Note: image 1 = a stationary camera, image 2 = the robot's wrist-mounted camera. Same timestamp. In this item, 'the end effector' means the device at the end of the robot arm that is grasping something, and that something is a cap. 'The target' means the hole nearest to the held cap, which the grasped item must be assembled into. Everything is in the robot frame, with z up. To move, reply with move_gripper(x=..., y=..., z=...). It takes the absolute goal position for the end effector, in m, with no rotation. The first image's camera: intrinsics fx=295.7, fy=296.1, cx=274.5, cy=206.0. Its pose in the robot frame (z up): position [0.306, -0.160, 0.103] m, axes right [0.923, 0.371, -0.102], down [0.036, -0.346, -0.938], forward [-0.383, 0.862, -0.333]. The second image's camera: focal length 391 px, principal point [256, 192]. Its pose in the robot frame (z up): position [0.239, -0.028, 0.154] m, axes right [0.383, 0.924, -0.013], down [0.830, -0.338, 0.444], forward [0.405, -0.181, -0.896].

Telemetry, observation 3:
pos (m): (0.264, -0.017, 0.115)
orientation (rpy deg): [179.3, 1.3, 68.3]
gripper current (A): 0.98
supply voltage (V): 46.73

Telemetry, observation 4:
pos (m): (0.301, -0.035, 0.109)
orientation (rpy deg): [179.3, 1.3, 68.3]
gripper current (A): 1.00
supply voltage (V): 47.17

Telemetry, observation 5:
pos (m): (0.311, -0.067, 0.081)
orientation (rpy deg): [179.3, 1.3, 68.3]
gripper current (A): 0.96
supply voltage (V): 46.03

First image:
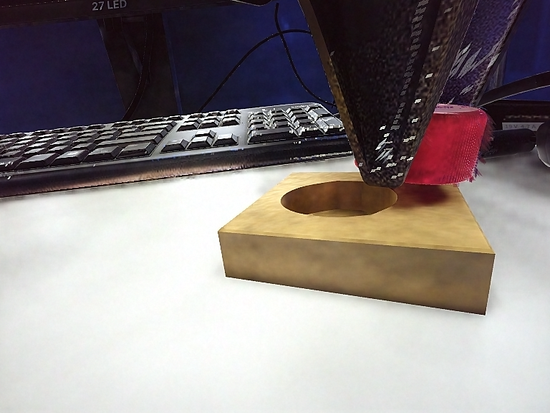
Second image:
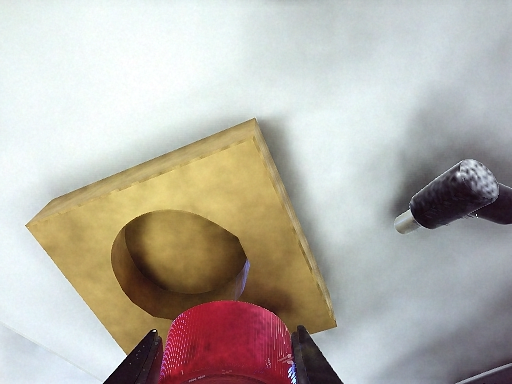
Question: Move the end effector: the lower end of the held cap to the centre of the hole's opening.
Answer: move_gripper(x=0.290, y=-0.073, z=0.074)
